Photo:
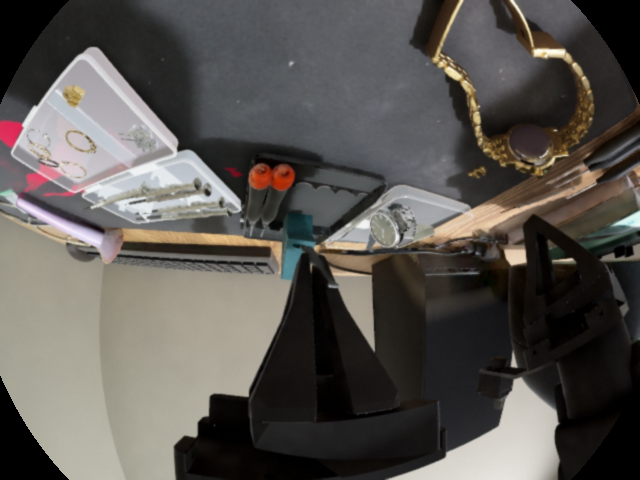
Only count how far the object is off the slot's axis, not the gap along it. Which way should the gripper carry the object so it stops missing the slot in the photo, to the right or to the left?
It should carry it to the left.
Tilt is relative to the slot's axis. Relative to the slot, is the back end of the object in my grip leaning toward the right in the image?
Yes
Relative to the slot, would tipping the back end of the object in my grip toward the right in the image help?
No
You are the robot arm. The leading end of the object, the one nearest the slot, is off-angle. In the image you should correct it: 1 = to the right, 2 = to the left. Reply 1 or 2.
1
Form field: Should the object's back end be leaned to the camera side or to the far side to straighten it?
The back end should be leaned 5° to the far side.
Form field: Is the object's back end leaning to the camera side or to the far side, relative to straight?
The back end leans 5° to the camera side.
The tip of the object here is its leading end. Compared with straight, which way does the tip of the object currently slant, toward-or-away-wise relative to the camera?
Away from the camera
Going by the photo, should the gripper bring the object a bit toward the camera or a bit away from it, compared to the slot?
A bit away from the camera, 4 mm.
